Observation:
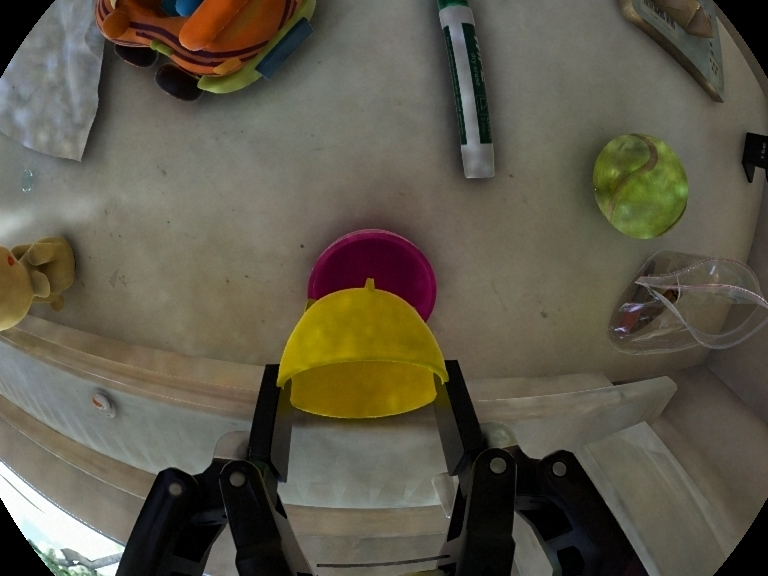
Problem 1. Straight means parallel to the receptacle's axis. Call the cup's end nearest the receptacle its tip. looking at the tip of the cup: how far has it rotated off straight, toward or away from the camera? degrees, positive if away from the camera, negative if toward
-25°
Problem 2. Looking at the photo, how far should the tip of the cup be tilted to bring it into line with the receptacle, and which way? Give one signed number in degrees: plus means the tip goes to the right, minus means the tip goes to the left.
-2°
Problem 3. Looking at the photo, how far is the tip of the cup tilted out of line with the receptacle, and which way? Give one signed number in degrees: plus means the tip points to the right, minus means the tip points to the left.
2°
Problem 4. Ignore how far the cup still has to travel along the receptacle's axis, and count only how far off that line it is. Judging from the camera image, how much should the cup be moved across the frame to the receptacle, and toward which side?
6 mm toward the right
